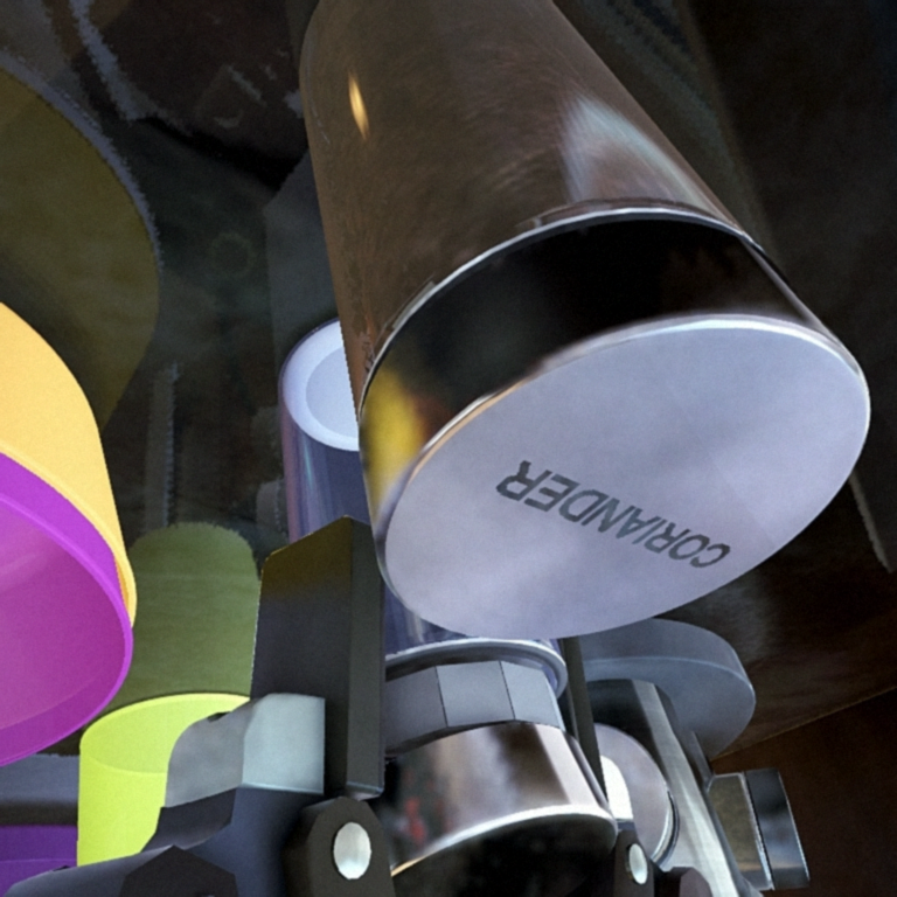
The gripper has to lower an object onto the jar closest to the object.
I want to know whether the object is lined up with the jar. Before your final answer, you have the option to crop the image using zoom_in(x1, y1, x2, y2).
zoom_in(230, 377, 750, 897)
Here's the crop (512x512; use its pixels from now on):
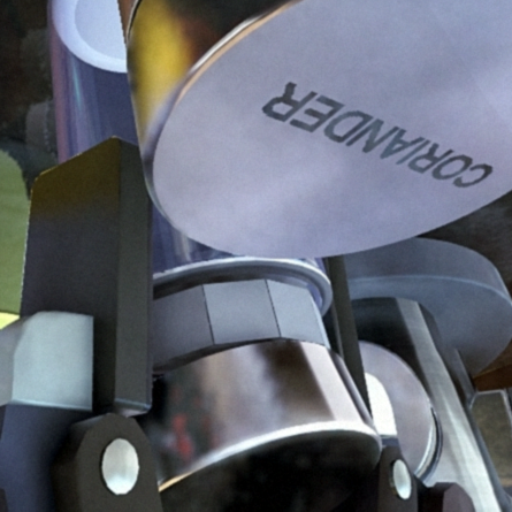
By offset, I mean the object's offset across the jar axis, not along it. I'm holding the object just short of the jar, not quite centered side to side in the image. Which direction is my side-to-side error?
Leftward.
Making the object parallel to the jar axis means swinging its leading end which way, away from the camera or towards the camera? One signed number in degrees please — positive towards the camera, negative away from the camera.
7
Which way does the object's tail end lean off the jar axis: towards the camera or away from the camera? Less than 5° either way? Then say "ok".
towards
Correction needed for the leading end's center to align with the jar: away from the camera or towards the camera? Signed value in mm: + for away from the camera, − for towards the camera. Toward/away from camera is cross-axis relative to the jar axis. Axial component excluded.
-0.4
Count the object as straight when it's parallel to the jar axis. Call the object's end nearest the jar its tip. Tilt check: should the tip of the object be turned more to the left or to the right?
right
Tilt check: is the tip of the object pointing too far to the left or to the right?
left
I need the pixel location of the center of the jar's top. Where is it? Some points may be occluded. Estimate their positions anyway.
(218, 389)
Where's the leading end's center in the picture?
(214, 424)
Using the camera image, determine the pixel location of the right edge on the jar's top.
(335, 362)
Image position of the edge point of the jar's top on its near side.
(210, 346)
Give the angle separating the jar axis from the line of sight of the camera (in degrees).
73°
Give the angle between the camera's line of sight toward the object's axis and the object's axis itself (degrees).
68°
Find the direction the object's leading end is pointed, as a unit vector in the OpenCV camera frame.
[-0.32, -0.62, 0.71]
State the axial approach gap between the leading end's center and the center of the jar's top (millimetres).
4.7 mm
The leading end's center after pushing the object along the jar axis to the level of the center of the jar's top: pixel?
(208, 393)
